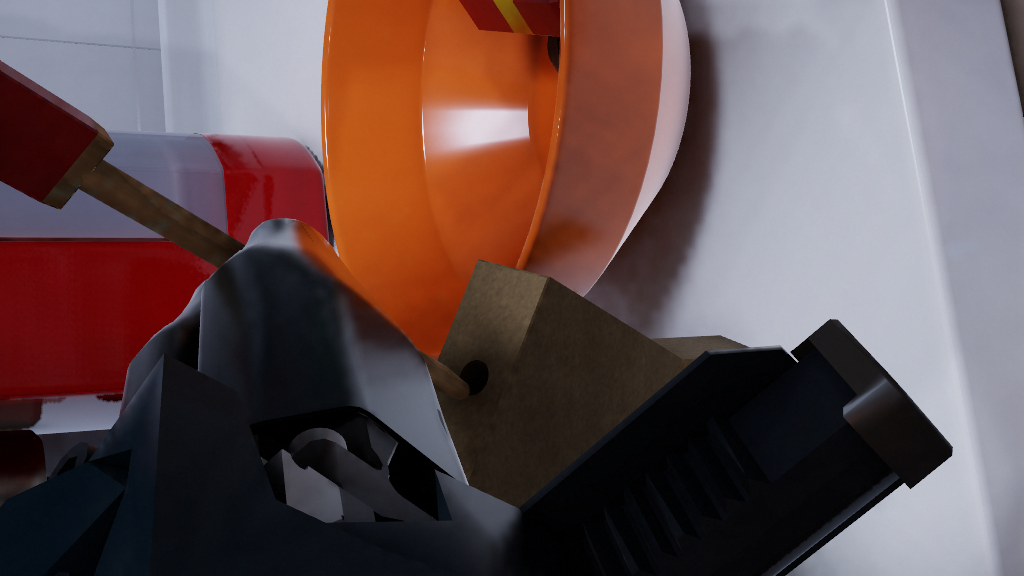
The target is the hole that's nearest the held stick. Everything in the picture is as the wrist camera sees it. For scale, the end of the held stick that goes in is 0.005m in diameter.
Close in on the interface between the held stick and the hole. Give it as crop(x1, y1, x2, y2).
crop(410, 330, 530, 450)
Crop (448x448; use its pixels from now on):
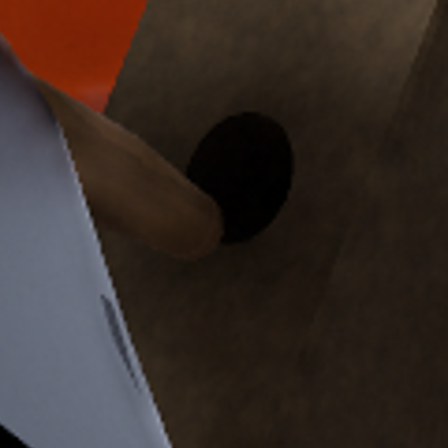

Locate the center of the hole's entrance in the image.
(238, 177)

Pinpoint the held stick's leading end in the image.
(208, 236)

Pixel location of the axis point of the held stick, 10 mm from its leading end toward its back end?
(92, 168)

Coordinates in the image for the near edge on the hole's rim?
(286, 198)

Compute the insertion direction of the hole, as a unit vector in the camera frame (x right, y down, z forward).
[0.57, 0.33, 0.75]

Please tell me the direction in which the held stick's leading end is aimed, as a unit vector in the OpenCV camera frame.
[0.54, 0.41, 0.73]

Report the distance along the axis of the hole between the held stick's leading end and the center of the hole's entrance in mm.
1 mm

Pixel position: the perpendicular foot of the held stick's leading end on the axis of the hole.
(221, 170)

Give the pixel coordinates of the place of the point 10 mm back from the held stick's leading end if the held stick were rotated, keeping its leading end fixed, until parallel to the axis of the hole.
(86, 184)

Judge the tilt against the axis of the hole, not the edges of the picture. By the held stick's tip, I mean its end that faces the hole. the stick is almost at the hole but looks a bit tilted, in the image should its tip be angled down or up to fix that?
its tip should be angled up.

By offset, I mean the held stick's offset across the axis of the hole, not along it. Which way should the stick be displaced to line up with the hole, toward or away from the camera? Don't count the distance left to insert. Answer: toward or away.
away

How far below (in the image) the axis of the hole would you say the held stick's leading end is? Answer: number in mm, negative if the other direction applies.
3

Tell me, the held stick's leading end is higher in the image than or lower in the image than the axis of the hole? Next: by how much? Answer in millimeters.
Lower, 3 mm
